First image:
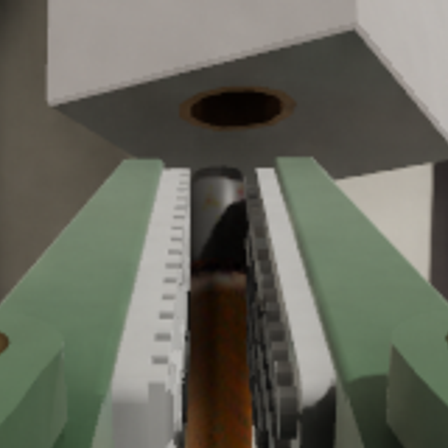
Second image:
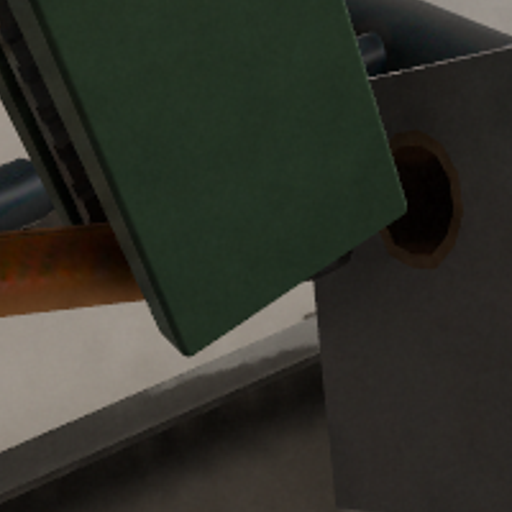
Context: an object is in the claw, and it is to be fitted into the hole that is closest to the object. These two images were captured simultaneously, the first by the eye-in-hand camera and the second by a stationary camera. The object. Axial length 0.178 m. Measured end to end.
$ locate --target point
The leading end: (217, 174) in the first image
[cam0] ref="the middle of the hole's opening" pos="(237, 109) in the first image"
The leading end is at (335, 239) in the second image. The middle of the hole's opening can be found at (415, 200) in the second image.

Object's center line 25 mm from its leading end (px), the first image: (217, 375)
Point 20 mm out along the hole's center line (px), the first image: (239, 271)
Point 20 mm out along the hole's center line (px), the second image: (229, 217)
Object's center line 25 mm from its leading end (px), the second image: (91, 262)
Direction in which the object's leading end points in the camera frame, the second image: [0.84, -0.02, 0.54]
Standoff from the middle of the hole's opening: 7 mm
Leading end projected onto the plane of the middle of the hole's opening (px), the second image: (392, 233)
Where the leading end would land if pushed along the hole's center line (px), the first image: (216, 124)

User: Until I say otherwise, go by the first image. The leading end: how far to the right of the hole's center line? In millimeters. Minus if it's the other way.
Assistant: -2

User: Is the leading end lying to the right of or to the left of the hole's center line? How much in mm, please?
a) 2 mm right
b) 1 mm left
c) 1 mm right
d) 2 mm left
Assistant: d

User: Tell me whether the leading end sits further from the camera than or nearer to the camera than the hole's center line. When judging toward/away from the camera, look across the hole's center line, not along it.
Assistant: Further

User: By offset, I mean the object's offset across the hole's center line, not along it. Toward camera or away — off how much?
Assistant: 4 mm away from the camera.
